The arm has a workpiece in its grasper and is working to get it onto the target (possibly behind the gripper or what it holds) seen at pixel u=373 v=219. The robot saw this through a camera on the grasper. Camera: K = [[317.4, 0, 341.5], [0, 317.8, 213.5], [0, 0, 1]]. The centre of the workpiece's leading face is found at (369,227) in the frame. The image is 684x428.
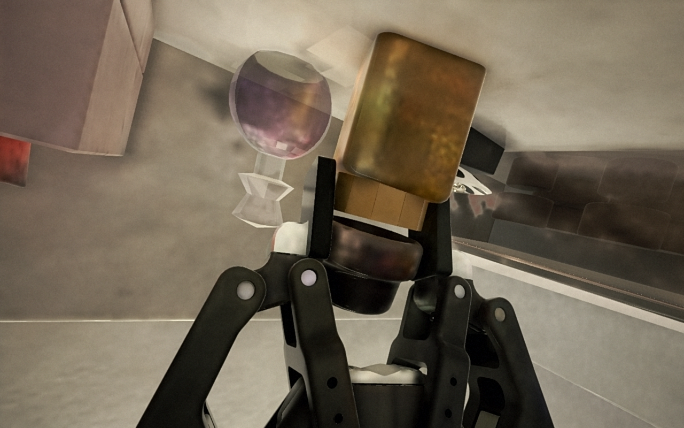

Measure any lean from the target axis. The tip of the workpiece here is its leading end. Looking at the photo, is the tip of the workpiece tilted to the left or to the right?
To the right.

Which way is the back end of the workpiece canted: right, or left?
It's canted left.

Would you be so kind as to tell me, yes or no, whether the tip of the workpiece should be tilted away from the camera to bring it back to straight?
Yes

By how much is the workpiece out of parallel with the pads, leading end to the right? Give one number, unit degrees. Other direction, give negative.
4

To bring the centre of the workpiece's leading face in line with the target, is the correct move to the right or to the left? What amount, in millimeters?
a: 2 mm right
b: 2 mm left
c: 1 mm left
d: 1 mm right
d

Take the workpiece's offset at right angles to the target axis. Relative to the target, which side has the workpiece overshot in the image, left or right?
Left

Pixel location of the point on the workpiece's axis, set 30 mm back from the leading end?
(349,295)

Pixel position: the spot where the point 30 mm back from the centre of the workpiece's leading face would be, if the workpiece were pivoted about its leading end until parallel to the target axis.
(352,297)

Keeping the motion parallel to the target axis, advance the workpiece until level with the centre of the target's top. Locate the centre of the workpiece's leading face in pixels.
(372,218)

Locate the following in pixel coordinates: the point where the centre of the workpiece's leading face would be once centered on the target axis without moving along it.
(371,228)
